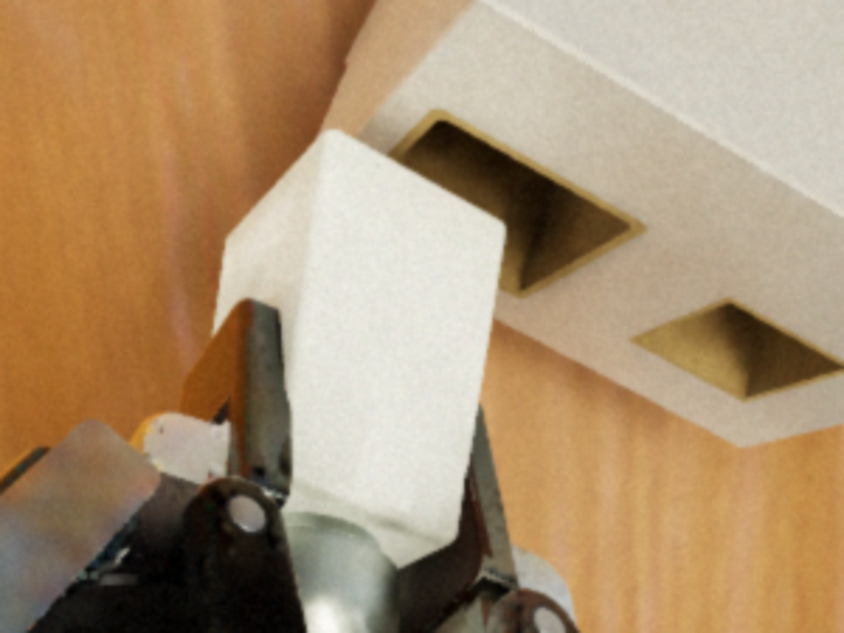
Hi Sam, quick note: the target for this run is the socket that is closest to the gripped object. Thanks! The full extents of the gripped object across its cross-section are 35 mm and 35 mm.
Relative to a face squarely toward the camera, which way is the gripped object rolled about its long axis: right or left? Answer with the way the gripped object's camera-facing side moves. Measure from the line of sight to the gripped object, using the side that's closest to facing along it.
right
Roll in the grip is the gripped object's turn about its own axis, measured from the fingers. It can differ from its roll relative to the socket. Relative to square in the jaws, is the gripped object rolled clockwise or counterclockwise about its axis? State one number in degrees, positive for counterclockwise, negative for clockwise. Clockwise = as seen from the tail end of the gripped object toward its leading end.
-2
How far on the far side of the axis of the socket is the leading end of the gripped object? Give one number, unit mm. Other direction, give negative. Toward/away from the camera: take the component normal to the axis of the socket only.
2.4
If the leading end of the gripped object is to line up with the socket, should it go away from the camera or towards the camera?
towards
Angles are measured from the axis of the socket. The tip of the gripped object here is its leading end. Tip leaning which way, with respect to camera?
Away from the camera.
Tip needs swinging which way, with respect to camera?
Toward the camera.
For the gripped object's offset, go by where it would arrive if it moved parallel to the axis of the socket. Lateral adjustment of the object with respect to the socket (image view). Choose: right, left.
Right
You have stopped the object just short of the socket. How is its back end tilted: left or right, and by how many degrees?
Right, 10°
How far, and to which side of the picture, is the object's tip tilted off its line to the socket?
10° to the left
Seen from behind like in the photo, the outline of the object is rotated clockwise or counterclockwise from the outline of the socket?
clockwise
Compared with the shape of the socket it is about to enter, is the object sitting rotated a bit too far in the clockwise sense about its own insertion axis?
Yes
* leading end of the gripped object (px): (362, 229)
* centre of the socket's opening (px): (483, 214)
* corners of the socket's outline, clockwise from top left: (351, 204), (440, 116), (635, 226), (518, 293)
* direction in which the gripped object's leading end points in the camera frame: [0.14, -0.82, 0.56]
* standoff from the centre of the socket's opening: 9.3 mm
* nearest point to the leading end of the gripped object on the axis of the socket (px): (467, 260)
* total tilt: 16°
